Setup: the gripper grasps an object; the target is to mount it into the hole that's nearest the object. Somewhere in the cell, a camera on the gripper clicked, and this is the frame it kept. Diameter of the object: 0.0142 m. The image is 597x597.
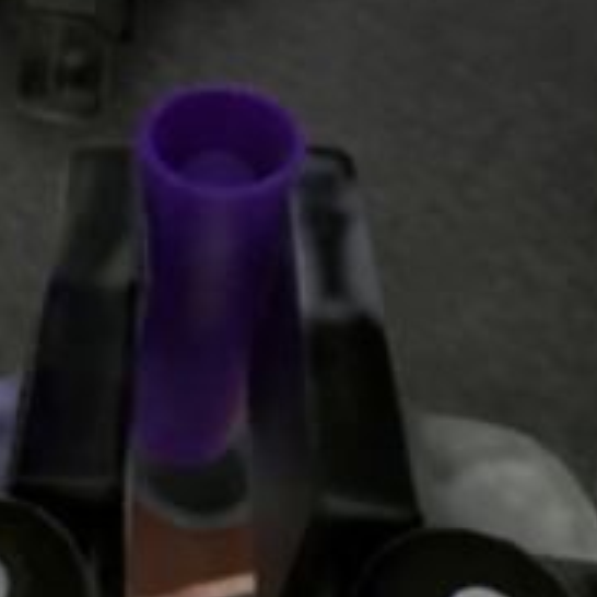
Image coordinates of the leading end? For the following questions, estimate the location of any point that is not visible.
(183, 419)
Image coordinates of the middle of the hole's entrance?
(201, 449)
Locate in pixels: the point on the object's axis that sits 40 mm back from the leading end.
(215, 181)
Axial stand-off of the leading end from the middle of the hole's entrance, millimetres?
4 mm
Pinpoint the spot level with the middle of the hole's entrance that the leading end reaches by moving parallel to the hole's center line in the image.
(181, 430)
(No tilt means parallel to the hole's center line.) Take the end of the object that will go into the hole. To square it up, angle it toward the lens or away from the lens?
Away from the lens
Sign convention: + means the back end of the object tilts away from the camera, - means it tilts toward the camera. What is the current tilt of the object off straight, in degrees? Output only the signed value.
+11
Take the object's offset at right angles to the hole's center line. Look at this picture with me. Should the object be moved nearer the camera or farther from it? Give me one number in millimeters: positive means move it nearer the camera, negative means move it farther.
+2 mm
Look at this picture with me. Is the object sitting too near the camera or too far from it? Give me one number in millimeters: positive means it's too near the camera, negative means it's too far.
-2 mm
